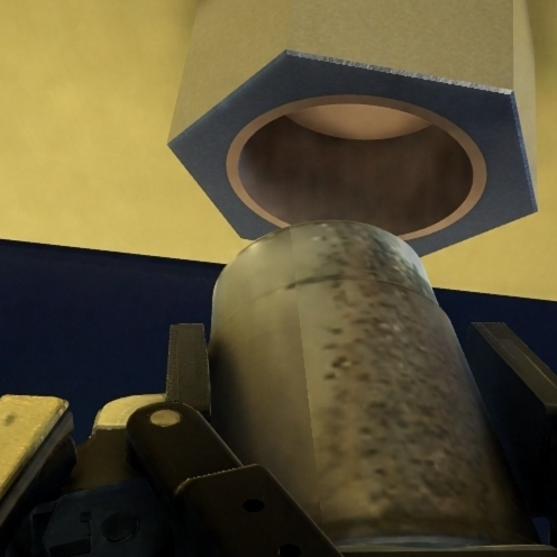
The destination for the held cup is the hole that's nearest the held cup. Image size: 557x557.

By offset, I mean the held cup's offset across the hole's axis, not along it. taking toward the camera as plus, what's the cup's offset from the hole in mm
+10.2 mm
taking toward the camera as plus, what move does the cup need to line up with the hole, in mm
-10.2 mm
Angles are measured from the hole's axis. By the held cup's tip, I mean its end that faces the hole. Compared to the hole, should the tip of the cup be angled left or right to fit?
Right.
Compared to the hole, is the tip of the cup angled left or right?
Left.
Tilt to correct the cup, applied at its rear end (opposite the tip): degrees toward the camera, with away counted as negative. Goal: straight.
-12°
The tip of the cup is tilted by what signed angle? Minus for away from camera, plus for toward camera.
-12°
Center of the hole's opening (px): (351,179)
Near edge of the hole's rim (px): (361,104)
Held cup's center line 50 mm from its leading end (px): (347,493)
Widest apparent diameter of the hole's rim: 235 px
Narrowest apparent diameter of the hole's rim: 134 px
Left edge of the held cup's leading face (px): (211,294)
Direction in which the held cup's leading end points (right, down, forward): [-0.02, -0.77, 0.64]
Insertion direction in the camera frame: [0.17, -0.88, 0.44]
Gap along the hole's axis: 0.0377 m
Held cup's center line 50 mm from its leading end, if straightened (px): (291,508)
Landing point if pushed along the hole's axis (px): (332,155)
